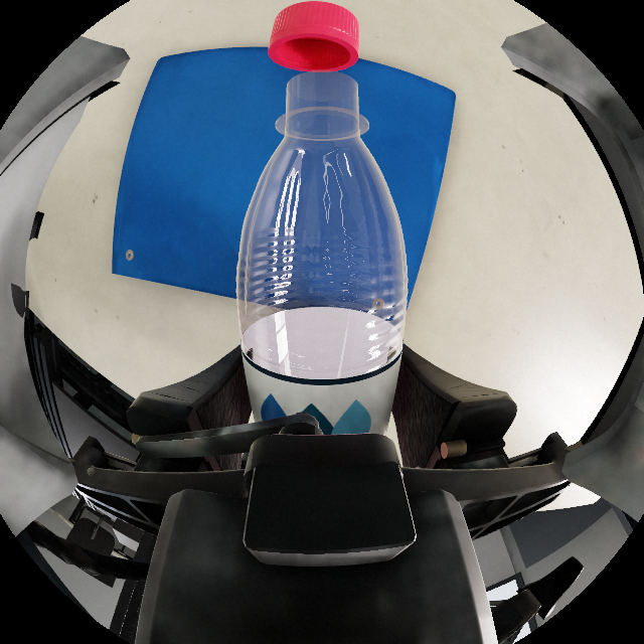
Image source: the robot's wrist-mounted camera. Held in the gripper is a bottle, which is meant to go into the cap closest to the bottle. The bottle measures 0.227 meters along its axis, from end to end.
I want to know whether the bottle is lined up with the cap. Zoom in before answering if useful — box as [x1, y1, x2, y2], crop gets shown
[110, 0, 510, 400]
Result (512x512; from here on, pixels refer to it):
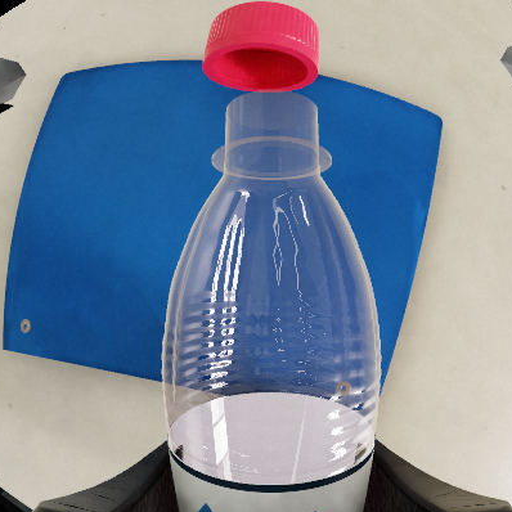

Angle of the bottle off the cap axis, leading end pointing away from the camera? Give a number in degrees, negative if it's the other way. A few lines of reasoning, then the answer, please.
If it were straight, the bottle would be seen about 67° from end-on
It's seen about 60° from end-on
Its rear end leans 67 - 60 = 7° nearer to the camera, so its leading end points further from the camera
Final answer: 7

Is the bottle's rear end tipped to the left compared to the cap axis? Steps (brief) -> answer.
Leading end at [272, 111]
50 mm back along its center line: [271, 275]
If it were straight, that would be at [258, 274]
The difference has a component of 12.2 px to the right
At about 3.61 px/mm, that's 12.2 / 3.61 = 3.4 mm
Its rear end leans asin(3.4 / 50) = 4° that way, so its leading end points to the left
Final answer: no

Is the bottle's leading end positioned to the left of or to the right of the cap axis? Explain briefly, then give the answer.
Leading end at [272, 111], cap at [260, 70]
Gap along the axis ≈ 12.9 mm
Pushed straight in, it lands at [275, 76]
Its miss has a component of 16.1 px to the right
Scale that way ≈ 3.61 px/mm
Offset = 16.1 / 3.61 = 4.5 mm
Final answer: right

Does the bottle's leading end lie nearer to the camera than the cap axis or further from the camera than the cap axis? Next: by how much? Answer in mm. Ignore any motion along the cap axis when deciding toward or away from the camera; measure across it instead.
further, 3.2 mm
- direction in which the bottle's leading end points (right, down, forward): [0.00, -0.93, -0.38]
